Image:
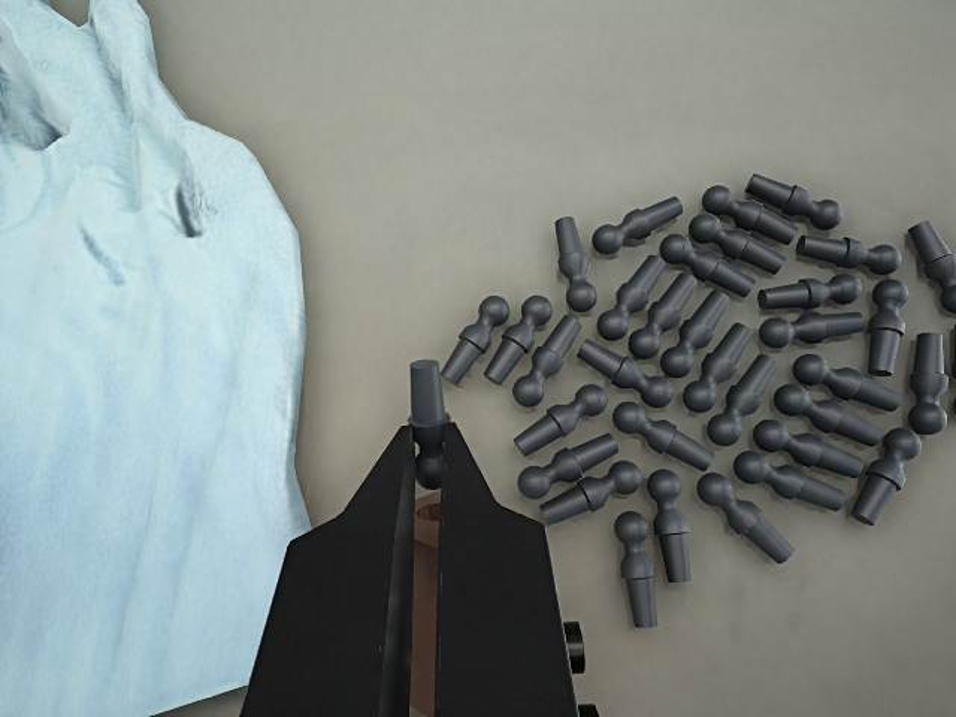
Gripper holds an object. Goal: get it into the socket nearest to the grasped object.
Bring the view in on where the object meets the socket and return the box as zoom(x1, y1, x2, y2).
zoom(300, 270, 600, 570)
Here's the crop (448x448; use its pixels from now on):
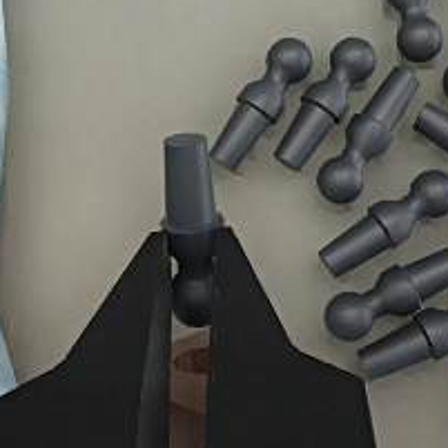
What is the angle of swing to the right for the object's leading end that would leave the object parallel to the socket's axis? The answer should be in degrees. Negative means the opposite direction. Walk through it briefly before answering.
Leading end at (200, 323)
20 mm back along its center line: (187, 165)
If it were straight, that would be at (190, 156)
The difference has a component of 3.7 px to the left
At about 8.91 px/mm, that's 3.7 / 8.91 = 0.4 mm
Its tail end leans asin(0.4 / 20) = 1° that way, so its leading end points to the right
Answer: -1
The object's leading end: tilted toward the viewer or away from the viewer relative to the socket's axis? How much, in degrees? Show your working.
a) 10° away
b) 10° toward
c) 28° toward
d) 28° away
If it were straight, the object would be seen about 70° from end-on
It's seen about 60° from end-on
Its tail end leans 70 - 60 = 10° toward the viewer, so its leading end points away from the viewer
Answer: a
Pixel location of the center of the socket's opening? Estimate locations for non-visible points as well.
(207, 359)
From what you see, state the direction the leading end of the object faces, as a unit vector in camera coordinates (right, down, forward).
[0.05, 0.94, 0.33]
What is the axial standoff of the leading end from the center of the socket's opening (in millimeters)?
4.6 mm
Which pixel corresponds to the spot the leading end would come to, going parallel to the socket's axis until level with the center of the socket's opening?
(202, 361)
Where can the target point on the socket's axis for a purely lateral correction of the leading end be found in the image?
(205, 322)
